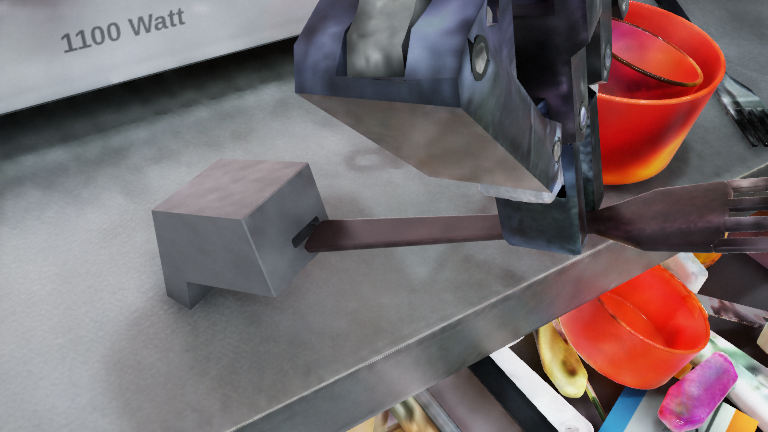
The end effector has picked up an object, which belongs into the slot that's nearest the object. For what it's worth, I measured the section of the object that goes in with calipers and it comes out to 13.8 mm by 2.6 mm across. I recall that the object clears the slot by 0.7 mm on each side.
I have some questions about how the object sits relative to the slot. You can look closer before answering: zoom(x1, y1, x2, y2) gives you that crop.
zoom(230, 150, 430, 350)
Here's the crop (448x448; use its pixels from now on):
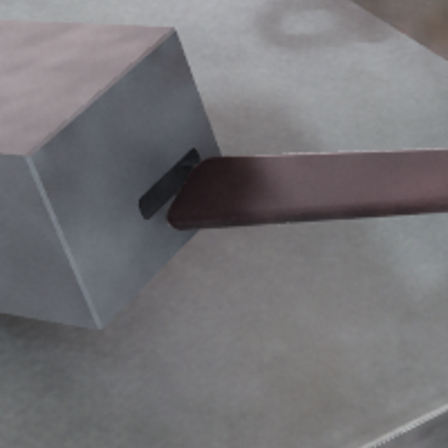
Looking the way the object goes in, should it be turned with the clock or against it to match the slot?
With it
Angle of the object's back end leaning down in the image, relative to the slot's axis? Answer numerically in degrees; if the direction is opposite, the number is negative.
-7.1
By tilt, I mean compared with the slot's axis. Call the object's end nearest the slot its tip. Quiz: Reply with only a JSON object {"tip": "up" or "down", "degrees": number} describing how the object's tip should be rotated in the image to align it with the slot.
{"tip": "up", "degrees": 7.1}
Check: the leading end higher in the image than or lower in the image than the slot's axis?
lower
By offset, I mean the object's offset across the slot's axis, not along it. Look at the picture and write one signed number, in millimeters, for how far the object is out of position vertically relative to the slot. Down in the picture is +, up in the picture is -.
+1.3 mm
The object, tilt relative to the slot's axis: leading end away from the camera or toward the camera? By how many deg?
away, 2.6 deg
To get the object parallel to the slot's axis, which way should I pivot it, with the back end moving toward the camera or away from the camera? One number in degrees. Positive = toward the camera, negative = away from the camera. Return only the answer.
-2.6
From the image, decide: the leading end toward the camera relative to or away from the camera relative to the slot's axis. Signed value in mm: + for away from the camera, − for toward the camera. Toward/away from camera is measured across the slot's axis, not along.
-1.4
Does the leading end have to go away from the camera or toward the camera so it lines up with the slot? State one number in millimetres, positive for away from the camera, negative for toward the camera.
1.4
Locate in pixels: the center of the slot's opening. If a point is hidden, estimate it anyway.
(170, 183)
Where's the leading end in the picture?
(182, 193)
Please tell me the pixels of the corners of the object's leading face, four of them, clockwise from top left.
(197, 157), (206, 169), (167, 231), (158, 219)
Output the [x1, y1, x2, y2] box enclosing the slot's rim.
[136, 145, 203, 223]
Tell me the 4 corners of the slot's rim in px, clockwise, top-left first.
(136, 201), (195, 145), (203, 166), (145, 223)
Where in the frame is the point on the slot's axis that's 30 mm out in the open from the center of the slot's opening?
(333, 201)
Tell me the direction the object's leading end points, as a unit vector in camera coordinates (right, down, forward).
[-0.80, 0.06, 0.60]
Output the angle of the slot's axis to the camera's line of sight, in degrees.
49.3 deg
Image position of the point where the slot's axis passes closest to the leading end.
(189, 185)
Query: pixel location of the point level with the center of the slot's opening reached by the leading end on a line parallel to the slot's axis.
(163, 191)
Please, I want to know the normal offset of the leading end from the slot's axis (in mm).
1.9 mm
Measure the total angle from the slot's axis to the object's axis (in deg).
7.5 deg
